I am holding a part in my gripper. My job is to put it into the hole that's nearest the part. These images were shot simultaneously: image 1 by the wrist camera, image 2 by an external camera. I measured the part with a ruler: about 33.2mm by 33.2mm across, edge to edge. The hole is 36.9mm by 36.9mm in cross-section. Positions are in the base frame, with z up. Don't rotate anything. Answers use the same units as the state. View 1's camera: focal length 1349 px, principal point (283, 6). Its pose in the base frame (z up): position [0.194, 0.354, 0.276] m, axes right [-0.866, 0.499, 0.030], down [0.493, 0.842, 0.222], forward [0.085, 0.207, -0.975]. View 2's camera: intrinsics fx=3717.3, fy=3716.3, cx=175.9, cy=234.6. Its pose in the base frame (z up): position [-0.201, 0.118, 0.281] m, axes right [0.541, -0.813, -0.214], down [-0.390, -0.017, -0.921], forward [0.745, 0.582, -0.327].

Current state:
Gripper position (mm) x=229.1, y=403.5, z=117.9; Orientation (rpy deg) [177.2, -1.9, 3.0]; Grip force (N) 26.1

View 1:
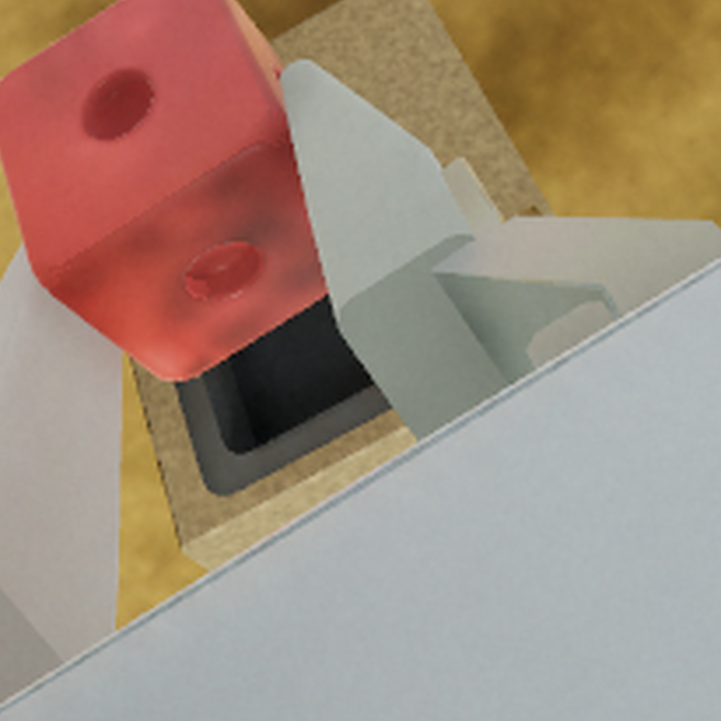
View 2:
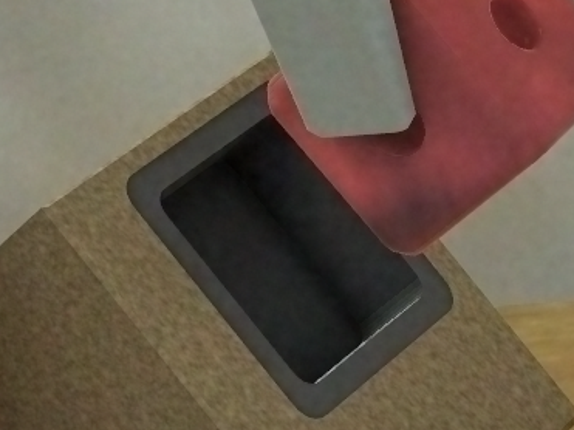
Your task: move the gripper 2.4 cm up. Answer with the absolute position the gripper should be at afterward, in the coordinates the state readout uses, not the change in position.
x=229.1, y=403.5, z=141.9
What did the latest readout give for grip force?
26.1 N
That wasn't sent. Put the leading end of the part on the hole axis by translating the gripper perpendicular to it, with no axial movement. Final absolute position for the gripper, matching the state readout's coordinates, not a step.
x=230.0, y=401.2, z=114.4
